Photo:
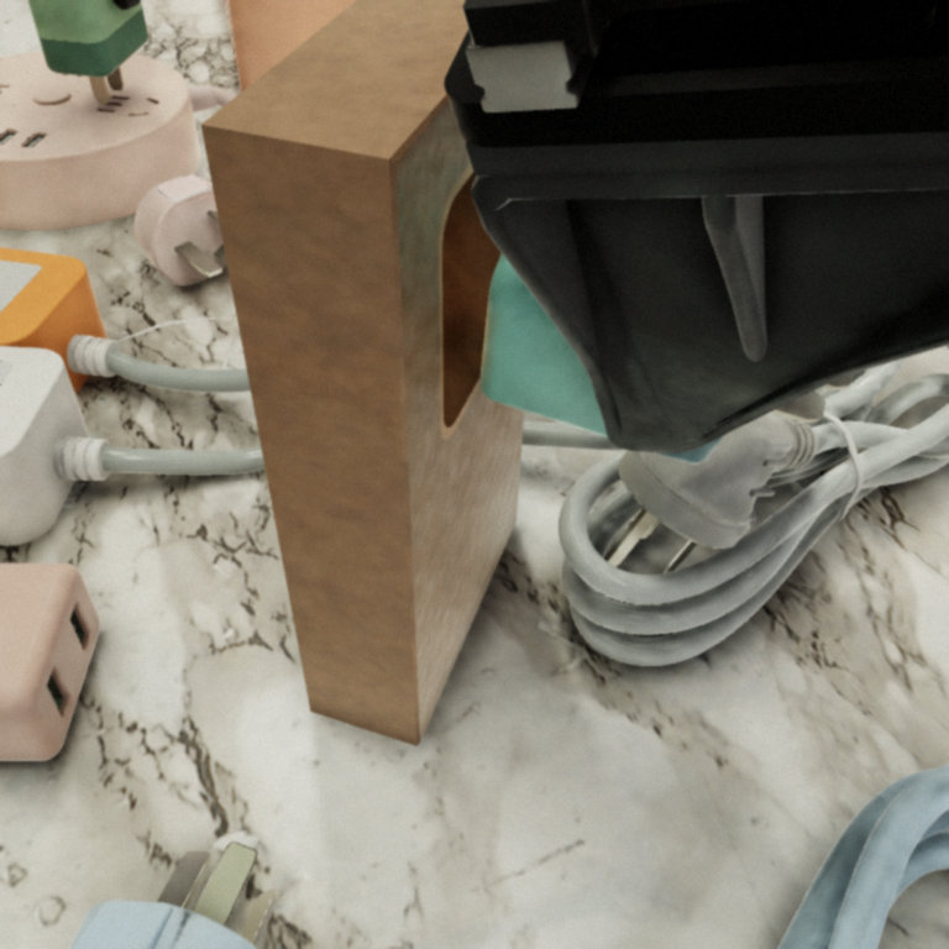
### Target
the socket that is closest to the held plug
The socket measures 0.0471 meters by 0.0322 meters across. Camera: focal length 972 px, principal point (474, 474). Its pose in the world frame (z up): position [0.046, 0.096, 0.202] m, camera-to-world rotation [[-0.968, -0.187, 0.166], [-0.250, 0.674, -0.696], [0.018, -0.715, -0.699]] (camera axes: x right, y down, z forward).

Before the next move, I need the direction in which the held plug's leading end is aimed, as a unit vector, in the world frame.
[0.99, -0.03, 0.15]

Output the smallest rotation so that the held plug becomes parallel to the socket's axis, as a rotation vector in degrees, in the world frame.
[1, 8, -3]

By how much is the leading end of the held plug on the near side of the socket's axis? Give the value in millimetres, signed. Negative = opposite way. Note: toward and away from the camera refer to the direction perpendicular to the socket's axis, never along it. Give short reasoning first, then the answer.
Leading end at (501, 291), socket at (474, 289)
Gap along the axis ≈ 4.4 mm
Pushed straight in, it lands at (478, 286)
Its miss has a component of 3.9 px to the far side
Scale that way ≈ 1.46 px/mm
Offset = 3.9 / 1.46 = 2.7 mm
Answer: -2.7

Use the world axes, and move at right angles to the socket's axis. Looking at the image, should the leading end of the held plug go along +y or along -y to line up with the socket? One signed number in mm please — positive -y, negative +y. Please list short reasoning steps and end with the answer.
Move toward the bottom of the picture ≈ 0.6 mm, along [0.05, 0.57, -0.82]
Move to the far side ≈ -2.7 mm, along [-0.07, -0.82, -0.57]
y: 0.6 × 0.57 + -2.7 × -0.82 = 2.6 mm
Answer: -2.6

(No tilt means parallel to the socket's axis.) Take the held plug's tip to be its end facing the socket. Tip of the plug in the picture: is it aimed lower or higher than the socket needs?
higher

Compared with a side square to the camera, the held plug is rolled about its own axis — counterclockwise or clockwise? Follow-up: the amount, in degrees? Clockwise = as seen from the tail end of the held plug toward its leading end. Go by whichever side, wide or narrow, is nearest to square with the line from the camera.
33° clockwise

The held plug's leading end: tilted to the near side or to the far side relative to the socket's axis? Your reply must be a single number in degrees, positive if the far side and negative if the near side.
-7

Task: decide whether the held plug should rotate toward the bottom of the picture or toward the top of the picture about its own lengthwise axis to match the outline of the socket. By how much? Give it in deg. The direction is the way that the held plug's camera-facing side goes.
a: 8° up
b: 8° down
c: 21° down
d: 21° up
d

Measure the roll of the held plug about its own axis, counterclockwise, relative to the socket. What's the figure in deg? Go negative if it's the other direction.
21

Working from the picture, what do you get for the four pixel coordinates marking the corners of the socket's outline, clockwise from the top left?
(507, 125), (498, 344), (443, 443), (442, 214)

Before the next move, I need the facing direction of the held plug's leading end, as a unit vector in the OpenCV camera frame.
[-0.95, -0.31, 0.08]

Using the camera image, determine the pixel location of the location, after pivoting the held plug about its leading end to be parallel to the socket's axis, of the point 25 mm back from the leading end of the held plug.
(637, 320)
